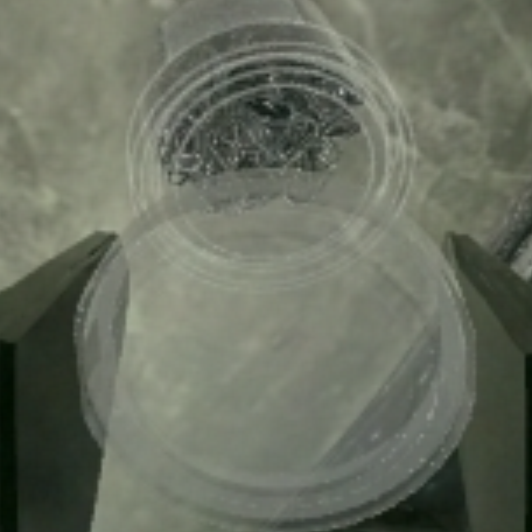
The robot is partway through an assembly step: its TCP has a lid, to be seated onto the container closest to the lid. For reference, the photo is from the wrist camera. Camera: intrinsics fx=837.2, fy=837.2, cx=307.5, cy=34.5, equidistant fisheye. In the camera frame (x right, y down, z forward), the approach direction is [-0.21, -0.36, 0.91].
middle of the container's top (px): (276, 178)
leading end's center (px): (275, 346)
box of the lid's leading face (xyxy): [88, 167, 465, 489]
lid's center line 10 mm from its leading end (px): (272, 380)
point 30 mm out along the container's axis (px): (307, 267)
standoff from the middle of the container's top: 47 mm
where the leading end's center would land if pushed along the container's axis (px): (233, 187)
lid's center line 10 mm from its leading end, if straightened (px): (288, 391)

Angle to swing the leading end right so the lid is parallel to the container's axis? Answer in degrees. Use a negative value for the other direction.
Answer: -9.7

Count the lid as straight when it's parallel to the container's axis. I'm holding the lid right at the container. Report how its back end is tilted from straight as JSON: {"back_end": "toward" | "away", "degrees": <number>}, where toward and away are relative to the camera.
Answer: {"back_end": "toward", "degrees": 15.9}

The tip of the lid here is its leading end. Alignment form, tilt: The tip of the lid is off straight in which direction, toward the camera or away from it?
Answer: The tip is off straight by 15.9° away from the camera.
